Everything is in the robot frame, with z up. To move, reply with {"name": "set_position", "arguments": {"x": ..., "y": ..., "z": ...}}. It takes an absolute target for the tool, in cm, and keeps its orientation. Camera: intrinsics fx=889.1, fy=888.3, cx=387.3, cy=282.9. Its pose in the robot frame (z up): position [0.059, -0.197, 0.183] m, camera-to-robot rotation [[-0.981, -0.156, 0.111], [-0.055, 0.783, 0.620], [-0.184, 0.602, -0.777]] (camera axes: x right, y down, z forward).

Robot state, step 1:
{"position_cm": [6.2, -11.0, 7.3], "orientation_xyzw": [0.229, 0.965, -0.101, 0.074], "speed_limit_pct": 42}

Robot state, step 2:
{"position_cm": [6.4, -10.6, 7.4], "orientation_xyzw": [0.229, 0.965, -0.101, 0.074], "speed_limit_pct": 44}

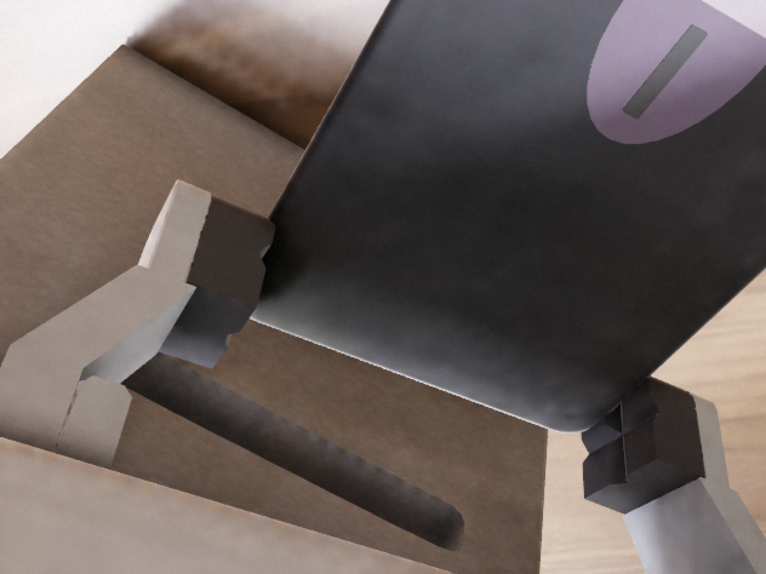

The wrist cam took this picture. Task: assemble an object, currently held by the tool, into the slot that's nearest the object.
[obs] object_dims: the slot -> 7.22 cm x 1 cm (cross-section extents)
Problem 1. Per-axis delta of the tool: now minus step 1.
[0.2, 0.4, 0.1]
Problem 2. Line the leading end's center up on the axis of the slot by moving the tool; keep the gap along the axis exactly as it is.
{"name": "set_position", "arguments": {"x": 7.3, "y": -11.1, "z": 7.9}}
